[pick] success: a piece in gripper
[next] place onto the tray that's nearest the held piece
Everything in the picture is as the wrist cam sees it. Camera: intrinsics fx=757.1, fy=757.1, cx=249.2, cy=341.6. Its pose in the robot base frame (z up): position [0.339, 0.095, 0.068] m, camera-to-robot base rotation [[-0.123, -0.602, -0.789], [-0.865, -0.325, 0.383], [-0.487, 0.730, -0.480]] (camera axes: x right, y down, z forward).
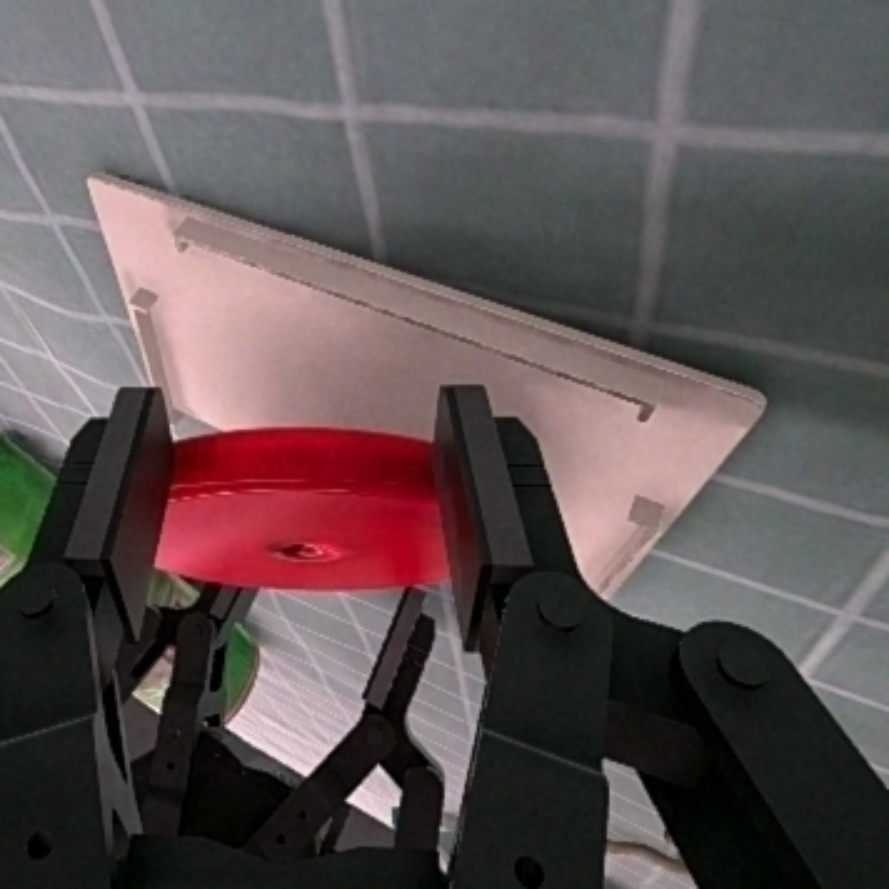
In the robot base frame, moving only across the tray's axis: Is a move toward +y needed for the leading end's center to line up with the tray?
No
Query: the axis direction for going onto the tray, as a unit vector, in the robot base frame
[0.00, 0.00, -1.00]
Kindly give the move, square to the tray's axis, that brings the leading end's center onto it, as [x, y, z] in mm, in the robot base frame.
[7.5, -2.0, 0.0]
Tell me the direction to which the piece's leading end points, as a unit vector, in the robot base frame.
[0.14, 0.43, -0.89]
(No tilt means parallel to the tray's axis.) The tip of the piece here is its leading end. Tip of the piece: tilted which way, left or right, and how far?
27° to the left
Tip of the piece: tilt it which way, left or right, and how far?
27° to the right
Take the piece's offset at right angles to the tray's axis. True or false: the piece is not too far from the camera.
False
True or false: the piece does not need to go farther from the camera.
True
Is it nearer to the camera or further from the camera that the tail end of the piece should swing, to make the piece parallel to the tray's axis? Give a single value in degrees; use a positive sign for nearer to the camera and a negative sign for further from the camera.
1
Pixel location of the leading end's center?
[307, 500]
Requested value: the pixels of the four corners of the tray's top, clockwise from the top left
[73, 170], [782, 409], [605, 604], [157, 402]
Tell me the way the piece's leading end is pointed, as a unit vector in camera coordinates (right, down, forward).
[0.04, -0.87, 0.49]
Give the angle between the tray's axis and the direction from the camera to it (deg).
61
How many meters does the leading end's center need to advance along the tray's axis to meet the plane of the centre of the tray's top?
0.0259 m
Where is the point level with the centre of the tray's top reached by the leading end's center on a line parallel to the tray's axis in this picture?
[352, 417]
